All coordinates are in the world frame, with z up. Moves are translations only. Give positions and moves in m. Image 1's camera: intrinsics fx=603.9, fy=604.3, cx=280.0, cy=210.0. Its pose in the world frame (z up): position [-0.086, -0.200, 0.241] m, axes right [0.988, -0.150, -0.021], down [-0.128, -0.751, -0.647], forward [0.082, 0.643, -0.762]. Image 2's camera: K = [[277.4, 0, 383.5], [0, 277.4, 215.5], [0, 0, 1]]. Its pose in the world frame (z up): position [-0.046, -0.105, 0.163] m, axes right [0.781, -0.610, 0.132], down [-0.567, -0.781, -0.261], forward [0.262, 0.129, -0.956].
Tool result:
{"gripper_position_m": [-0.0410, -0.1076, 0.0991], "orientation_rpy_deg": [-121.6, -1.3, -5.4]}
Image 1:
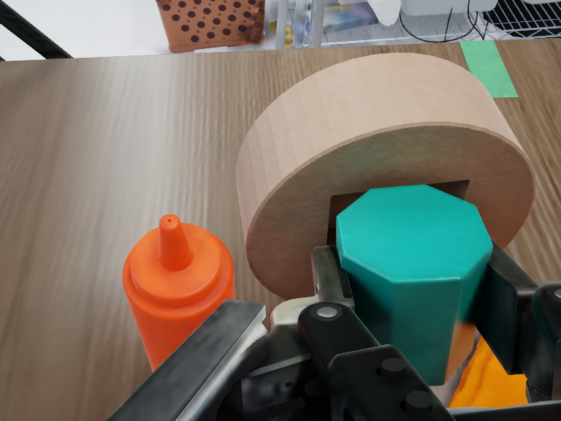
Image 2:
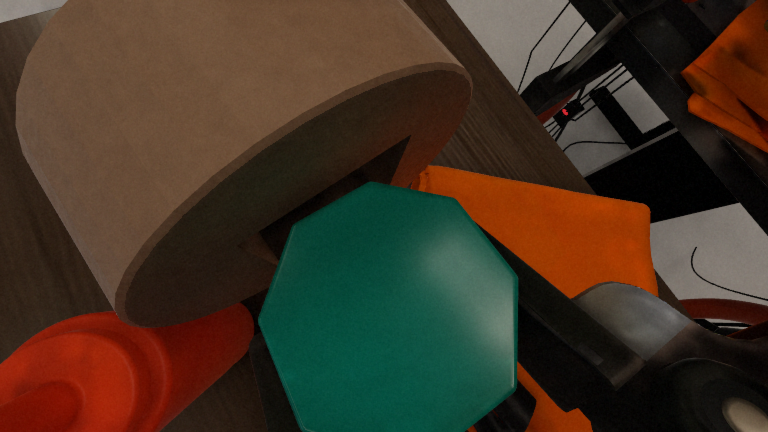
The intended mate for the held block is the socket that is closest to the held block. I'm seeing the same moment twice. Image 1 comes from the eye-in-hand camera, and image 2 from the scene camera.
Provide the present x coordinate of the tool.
-0.0410 m
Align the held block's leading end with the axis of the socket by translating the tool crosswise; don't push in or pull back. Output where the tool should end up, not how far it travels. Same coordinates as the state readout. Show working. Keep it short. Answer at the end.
Now at [-0.0410, -0.1076, 0.0991]
Move by [0.0027, 0.0000, -0.0089]
x: -0.0410 + 0.0027 = -0.0383
y: -0.1076 + 0.0000 = -0.1076
z: 0.0991 - 0.0089 = 0.0902
Answer: [-0.0383, -0.1076, 0.0902]
